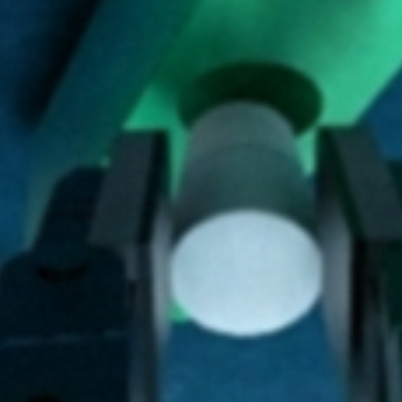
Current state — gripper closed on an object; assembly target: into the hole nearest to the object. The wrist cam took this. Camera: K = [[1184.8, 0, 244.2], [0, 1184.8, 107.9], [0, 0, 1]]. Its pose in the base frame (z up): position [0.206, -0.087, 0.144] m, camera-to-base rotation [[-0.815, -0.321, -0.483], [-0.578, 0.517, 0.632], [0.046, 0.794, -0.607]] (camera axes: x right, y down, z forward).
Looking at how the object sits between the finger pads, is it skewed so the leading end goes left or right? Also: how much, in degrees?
0°
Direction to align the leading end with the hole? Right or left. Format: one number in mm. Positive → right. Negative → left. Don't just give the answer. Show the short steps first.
Leading end at [240, 149], hole at [250, 108]
Gap along the axis ≈ 4.9 mm
Pushed straight in, it lands at [239, 122]
Its miss has a component of 11.7 px left
Scale that way ≈ 6.64 px/mm
Offset = 11.7 / 6.64 = 1.8 mm
Answer: 1.8
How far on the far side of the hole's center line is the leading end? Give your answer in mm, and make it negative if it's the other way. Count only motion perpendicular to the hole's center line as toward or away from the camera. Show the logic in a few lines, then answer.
Leading end at [240, 149], hole at [250, 108]
Gap along the axis ≈ 4.9 mm
Pushed straight in, it lands at [239, 122]
Its miss has a component of 13.7 px farther from the camera
Scale that way ≈ 4.0 px/mm
Offset = 13.7 / 4.0 = 3.4 mm
Answer: 3.4
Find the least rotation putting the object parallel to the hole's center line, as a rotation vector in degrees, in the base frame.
[-17, -14, 0]
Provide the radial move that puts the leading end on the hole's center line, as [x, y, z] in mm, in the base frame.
[0.7, -3.8, 0.0]
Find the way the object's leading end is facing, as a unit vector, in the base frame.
[-0.23, 0.30, -0.93]
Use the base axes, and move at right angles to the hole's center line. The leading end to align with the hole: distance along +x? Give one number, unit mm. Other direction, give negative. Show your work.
Move right ≈ 1.8 mm, along [-0.79, -0.61, 0.00]
Move farther from the camera ≈ -3.4 mm, along [-0.61, 0.79, 0.00]
x: 1.8 × -0.79 + -3.4 × -0.61 = 0.7 mm
Answer: 0.7
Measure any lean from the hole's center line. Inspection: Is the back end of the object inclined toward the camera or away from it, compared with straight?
The back end is inclined 22° toward the camera.
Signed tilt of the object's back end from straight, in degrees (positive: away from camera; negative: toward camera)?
-22°
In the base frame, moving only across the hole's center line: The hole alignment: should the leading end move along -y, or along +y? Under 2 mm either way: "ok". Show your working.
Move right ≈ 1.8 mm, along [-0.79, -0.61, 0.00]
Move farther from the camera ≈ -3.4 mm, along [-0.61, 0.79, 0.00]
y: 1.8 × -0.61 + -3.4 × 0.79 = -3.8 mm
Answer: -y
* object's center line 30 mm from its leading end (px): [246, 275]
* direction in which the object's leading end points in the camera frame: [-0.02, -0.51, 0.86]
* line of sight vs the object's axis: 32°
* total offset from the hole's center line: 3.8 mm
